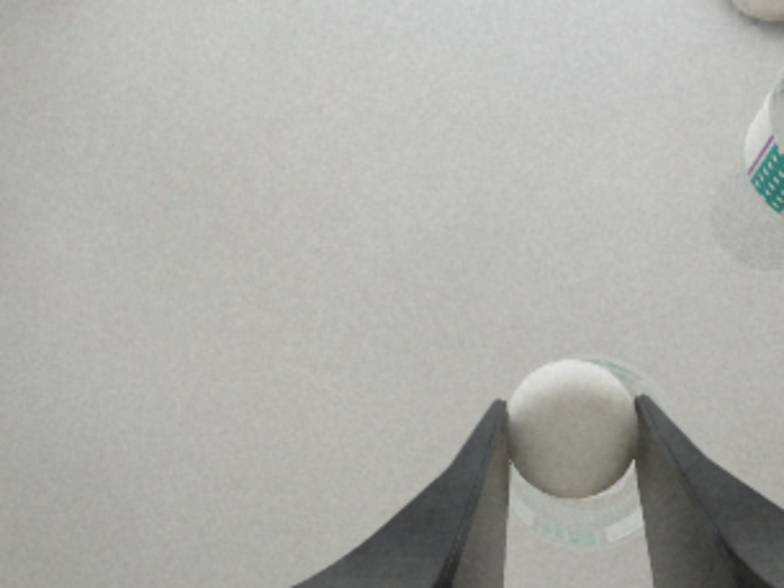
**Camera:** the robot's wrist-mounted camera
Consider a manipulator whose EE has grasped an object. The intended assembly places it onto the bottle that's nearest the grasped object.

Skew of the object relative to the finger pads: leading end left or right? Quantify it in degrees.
0°
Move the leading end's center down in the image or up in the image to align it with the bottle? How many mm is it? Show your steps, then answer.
Leading end at [571, 423], bottle at [592, 454]
Gap along the axis ≈ 23.0 mm
Pushed straight on, it lands at [571, 425]
Its miss has a component of 29.0 px up in the image
Scale that way ≈ 3.93 px/mm
Offset = 29.0 / 3.93 = 7.4 mm
So: Down, 7.4 mm
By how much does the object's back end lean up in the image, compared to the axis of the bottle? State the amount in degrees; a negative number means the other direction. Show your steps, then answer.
Leading end at [571, 423]
10 mm back along its center line: [572, 436]
If it were straight, that would be at [571, 422]
The difference has a component of 13.5 px down in the image
At about 4.85 px/mm, that's 13.5 / 4.85 = 2.8 mm
Its back end leans asin(2.8 / 10) = 16° that way, so its leading end points up in the image
So: -16
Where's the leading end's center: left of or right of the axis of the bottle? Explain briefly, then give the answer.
Leading end at [571, 423], bottle at [592, 454]
Gap along the axis ≈ 23.0 mm
Pushed straight on, it lands at [571, 425]
Its miss has a component of 21.0 px left
Scale that way ≈ 3.95 px/mm
Offset = 21.0 / 3.95 = 5.3 mm
So: Left
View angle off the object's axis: 15°
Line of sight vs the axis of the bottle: 2°
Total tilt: 16°
